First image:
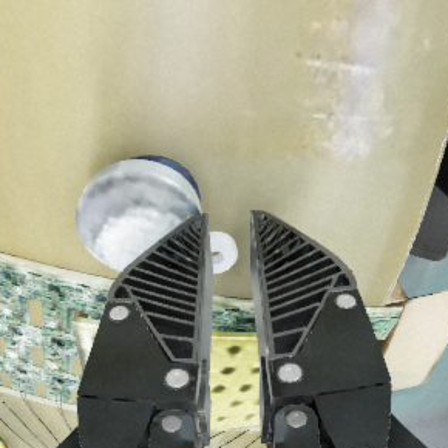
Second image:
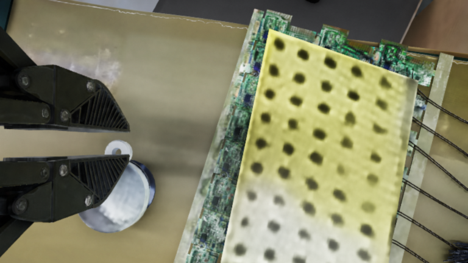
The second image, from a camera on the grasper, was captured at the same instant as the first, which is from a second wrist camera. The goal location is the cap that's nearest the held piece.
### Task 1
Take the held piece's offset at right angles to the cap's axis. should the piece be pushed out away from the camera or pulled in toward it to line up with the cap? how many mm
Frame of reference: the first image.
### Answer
pulled in toward the camera, 5 mm

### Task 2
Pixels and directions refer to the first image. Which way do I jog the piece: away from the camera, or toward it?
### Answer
toward

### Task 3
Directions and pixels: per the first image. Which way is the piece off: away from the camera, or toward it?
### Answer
away

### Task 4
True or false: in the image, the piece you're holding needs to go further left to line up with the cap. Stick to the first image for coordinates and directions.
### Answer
True
